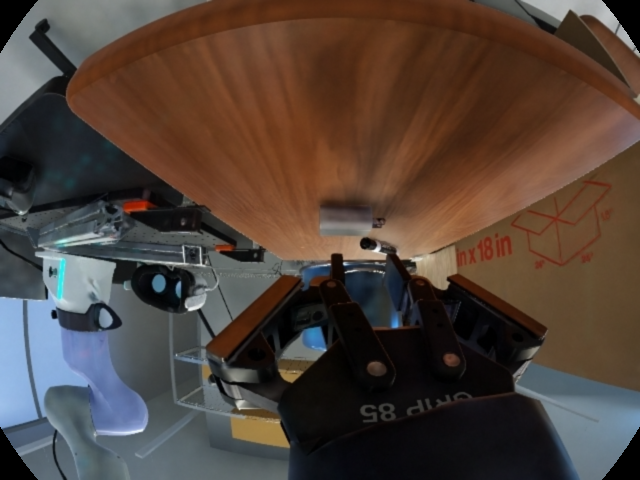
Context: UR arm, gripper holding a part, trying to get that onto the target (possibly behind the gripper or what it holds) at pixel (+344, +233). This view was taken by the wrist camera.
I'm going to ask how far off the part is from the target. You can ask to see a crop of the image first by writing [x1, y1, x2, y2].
[220, 180, 410, 370]
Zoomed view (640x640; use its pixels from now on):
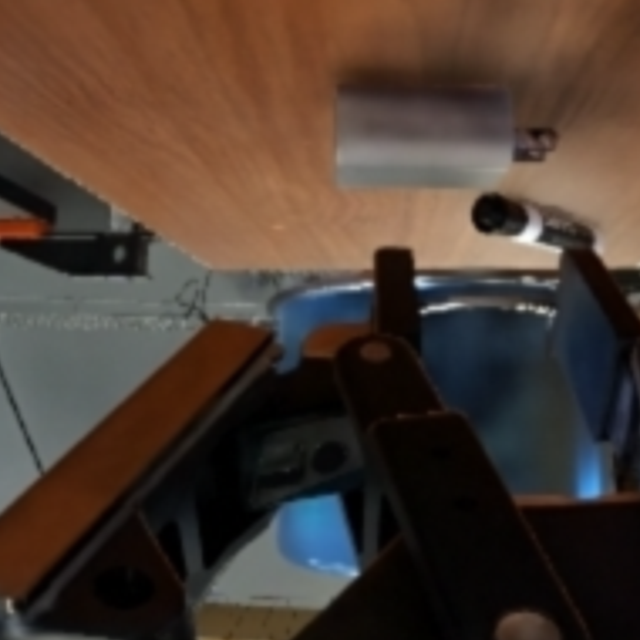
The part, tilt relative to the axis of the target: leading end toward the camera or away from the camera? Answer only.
away
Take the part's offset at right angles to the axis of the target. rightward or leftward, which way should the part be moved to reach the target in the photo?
leftward
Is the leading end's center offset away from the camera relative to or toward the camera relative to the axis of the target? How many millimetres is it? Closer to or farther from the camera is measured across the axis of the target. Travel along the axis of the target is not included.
Hard to tell from this view: probably between 8.0 mm toward and 10.0 mm away. A closer look or another angle would help.
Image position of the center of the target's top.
(418, 179)
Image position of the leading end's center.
(445, 304)
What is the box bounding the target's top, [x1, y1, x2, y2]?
[332, 165, 513, 191]
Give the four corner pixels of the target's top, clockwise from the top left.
(333, 165), (513, 167), (492, 191), (332, 189)
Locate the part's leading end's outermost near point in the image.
(447, 265)
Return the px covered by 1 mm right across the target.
3.6
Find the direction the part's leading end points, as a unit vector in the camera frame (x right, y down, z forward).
[0.00, -0.96, 0.28]
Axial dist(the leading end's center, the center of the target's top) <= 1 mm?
no
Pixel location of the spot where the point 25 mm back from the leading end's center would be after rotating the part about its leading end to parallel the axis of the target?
(445, 396)
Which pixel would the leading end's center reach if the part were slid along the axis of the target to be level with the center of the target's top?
(443, 178)
